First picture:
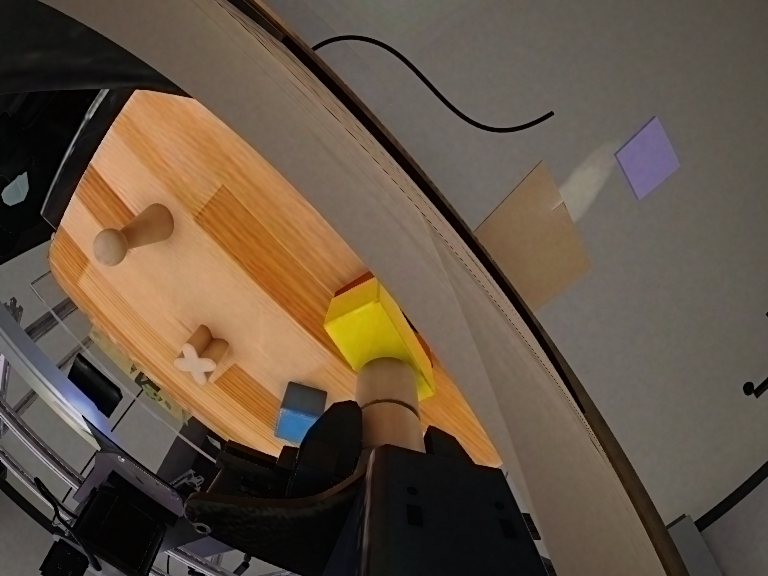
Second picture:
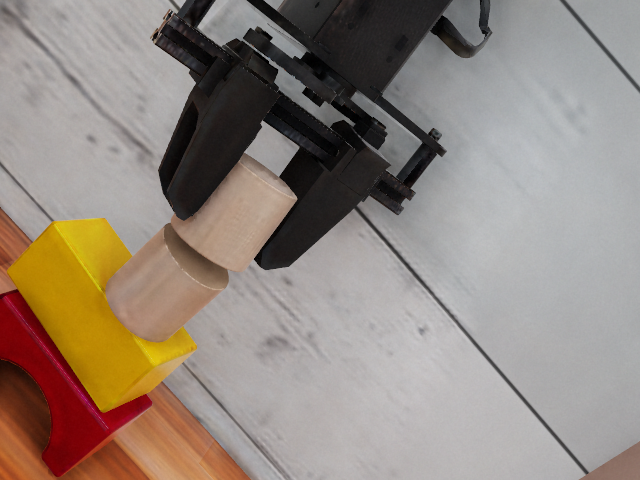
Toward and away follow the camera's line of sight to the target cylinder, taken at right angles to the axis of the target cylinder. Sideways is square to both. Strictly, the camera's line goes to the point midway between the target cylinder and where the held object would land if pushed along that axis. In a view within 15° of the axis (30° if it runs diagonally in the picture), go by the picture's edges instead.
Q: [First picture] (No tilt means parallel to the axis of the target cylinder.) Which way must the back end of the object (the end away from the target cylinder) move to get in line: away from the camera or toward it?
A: Away from the camera
